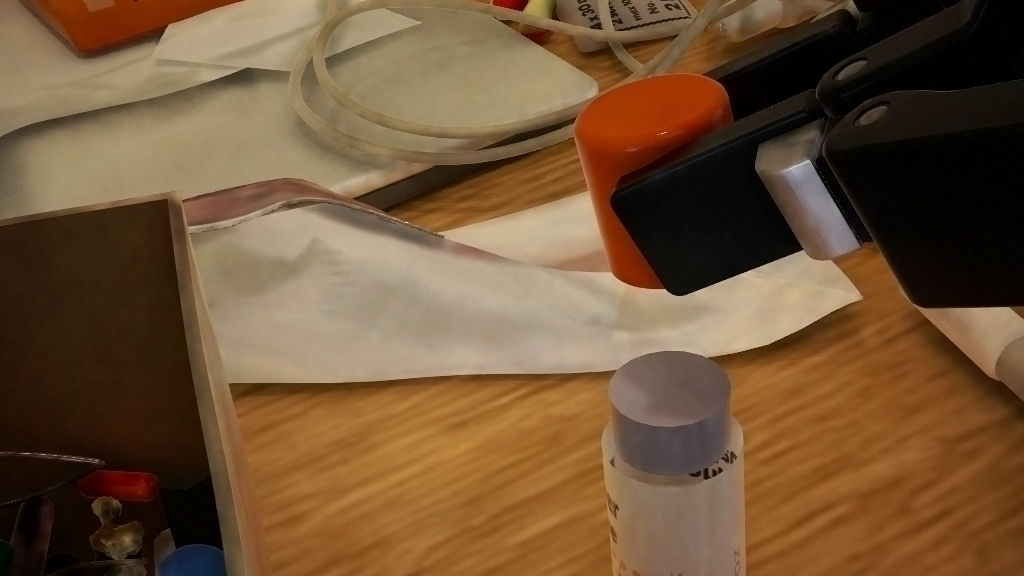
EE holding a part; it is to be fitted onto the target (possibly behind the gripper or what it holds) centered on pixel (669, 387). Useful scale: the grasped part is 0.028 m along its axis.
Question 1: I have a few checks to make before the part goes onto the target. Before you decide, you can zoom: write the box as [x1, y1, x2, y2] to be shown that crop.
[400, 0, 950, 550]
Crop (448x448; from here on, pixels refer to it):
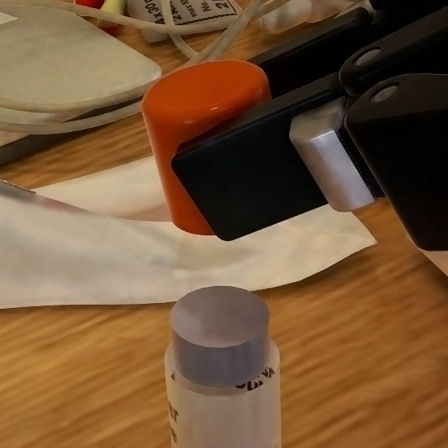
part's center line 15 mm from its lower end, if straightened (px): (228, 141)
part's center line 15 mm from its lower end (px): (216, 141)
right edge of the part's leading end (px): (293, 190)
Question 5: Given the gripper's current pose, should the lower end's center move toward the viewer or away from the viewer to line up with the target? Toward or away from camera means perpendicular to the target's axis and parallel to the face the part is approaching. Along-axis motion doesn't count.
toward
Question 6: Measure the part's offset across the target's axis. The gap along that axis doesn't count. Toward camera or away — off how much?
12.9 mm away from the camera.
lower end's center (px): (231, 202)
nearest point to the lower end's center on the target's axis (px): (215, 238)
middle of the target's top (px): (219, 315)
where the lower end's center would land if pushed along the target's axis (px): (234, 278)
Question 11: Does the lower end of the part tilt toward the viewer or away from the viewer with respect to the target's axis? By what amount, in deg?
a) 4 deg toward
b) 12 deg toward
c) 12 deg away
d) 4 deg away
a
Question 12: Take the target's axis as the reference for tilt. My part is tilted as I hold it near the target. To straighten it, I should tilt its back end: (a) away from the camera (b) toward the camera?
b
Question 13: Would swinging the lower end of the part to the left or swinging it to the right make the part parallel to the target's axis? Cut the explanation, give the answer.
left
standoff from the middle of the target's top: 20.1 mm
